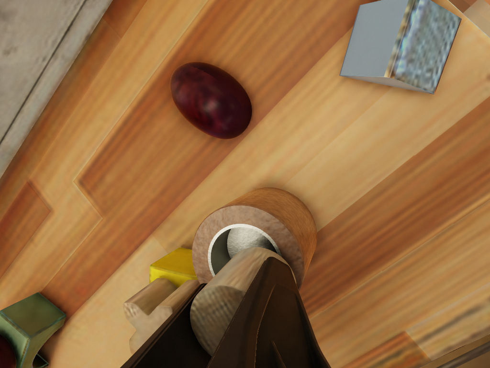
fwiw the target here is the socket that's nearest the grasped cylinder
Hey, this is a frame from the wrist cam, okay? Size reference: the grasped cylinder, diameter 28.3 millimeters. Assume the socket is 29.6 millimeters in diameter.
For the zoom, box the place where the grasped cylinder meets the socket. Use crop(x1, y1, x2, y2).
crop(170, 180, 340, 350)
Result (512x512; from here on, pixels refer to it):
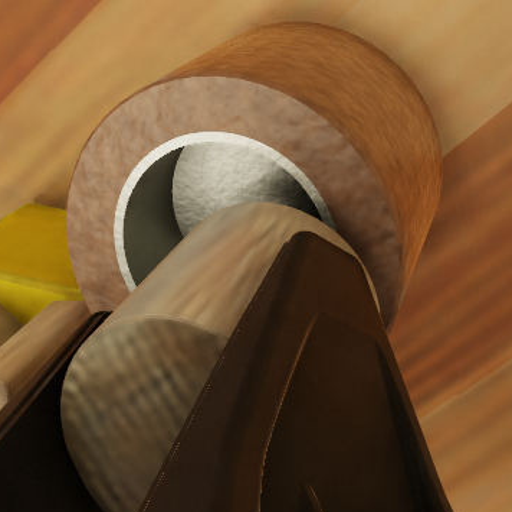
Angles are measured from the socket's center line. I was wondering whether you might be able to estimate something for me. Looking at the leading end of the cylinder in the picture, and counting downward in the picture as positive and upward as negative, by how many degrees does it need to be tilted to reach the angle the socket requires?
+3.0°
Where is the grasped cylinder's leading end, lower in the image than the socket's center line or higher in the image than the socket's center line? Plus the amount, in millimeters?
lower, 5.0 mm
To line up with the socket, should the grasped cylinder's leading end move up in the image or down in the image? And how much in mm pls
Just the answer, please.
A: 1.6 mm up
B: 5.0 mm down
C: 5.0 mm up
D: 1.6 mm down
C
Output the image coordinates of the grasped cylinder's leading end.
(273, 303)
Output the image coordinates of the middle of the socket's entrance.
(222, 249)
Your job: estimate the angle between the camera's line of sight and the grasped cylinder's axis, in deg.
34.1°
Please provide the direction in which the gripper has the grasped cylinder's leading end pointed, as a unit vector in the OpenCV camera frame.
[0.36, -0.20, 0.91]
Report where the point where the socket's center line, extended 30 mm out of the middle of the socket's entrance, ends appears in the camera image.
(127, 357)
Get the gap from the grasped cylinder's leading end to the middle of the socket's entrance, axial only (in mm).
3.2 mm
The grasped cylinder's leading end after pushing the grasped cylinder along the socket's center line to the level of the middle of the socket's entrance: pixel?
(280, 293)
